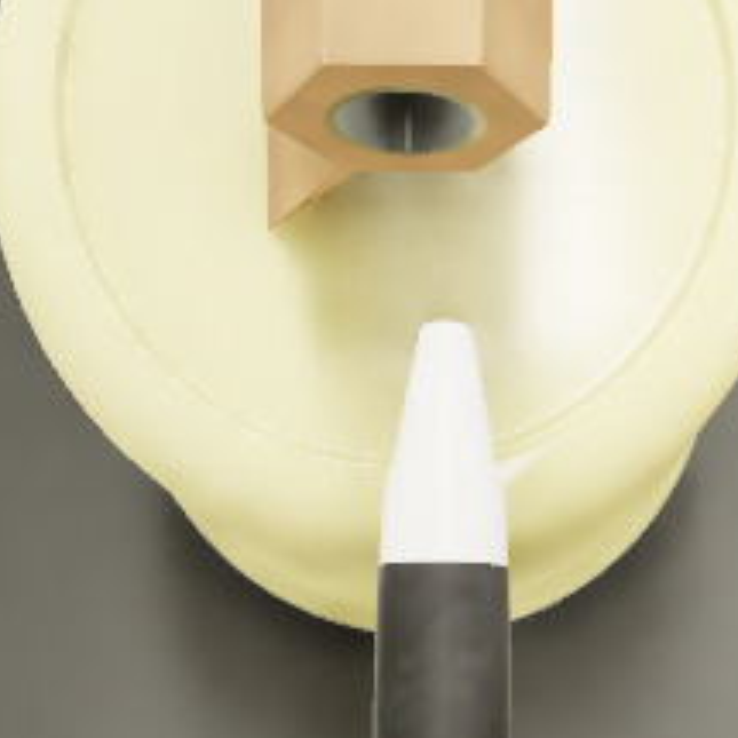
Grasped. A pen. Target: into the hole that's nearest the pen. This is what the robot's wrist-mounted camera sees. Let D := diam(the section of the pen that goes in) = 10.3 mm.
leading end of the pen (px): [445, 327]
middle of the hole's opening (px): [406, 123]
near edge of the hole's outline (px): [405, 91]
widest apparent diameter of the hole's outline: 139 px
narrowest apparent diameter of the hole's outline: 60 px
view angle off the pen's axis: 76°
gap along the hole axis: 17 mm
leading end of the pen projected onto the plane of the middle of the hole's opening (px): [447, 105]

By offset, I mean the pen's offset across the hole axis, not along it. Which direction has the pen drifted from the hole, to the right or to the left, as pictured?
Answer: It has drifted to the right.

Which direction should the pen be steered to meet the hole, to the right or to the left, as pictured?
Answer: It should be steered to the left.

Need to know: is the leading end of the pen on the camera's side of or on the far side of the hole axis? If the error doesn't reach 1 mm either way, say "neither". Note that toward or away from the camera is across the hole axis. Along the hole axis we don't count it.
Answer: camera's side

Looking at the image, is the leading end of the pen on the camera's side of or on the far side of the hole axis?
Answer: camera's side
